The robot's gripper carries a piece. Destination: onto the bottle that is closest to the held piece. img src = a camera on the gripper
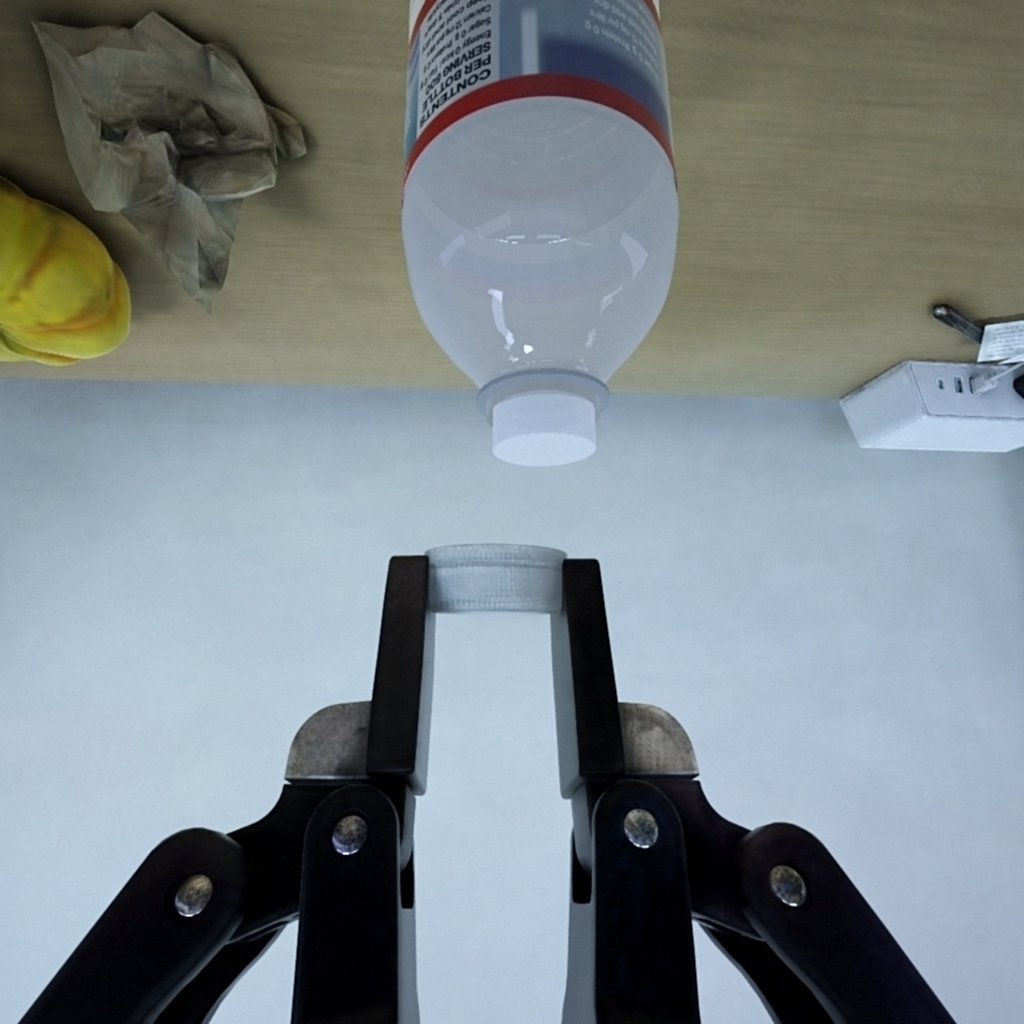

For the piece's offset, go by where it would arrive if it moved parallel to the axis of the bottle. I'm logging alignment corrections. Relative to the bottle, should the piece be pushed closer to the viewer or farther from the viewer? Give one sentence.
It should be pushed farther from the viewer.
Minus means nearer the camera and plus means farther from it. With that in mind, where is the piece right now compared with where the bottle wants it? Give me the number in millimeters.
-5.0 mm
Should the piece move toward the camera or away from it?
away
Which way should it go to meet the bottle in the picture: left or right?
Right
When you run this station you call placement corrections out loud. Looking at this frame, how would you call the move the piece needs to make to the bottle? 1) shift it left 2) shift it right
2
